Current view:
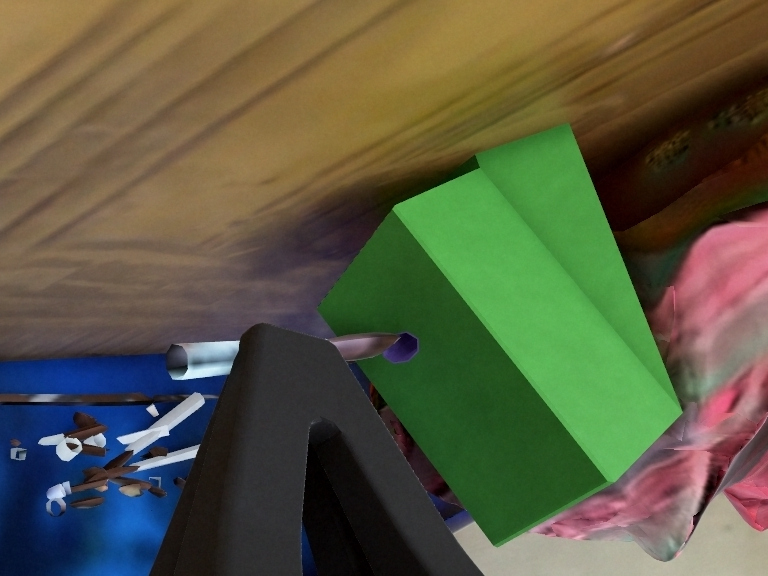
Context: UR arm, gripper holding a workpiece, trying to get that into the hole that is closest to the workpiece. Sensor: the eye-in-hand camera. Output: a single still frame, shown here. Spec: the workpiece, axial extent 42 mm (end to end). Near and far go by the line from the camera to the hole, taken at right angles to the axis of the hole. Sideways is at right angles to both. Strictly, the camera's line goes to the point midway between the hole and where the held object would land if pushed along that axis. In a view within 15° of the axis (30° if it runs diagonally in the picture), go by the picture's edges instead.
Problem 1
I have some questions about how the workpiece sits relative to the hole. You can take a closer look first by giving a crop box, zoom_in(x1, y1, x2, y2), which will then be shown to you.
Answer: zoom_in(290, 300, 420, 430)
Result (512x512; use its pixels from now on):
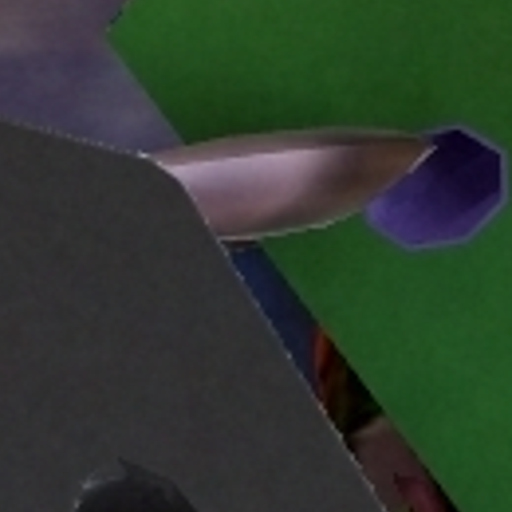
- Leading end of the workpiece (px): (392, 177)
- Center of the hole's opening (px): (434, 188)
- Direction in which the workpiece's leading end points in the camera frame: [0.64, 0.00, 0.77]
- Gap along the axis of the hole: 0.0026 m
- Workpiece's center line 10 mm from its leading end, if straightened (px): (223, 278)
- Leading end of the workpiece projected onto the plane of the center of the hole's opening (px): (433, 152)
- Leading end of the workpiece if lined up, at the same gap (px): (393, 213)
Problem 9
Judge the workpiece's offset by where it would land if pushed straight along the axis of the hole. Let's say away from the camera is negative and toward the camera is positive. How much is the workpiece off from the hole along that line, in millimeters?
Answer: +1.2 mm
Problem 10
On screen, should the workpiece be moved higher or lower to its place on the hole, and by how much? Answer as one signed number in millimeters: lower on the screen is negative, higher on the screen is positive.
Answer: -1.3 mm
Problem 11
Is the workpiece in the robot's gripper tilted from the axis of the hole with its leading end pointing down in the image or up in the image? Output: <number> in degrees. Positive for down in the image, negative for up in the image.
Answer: 16
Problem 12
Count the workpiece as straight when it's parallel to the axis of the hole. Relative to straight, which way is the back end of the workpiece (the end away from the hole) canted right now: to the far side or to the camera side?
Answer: Camera side
